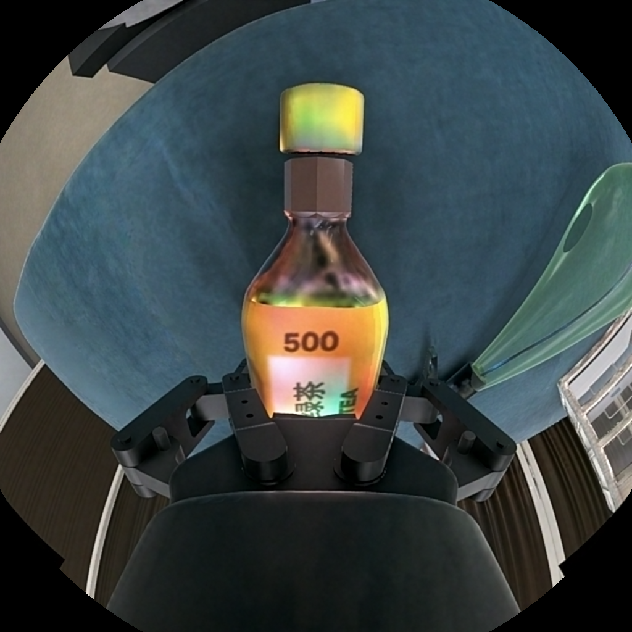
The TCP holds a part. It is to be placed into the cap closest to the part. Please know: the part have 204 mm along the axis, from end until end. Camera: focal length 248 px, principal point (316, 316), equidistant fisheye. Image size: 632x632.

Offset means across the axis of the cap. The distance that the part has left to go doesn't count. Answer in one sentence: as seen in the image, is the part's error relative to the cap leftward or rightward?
Its error is leftward.
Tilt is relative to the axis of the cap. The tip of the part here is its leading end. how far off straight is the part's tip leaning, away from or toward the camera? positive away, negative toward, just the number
+8°
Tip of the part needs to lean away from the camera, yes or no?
No
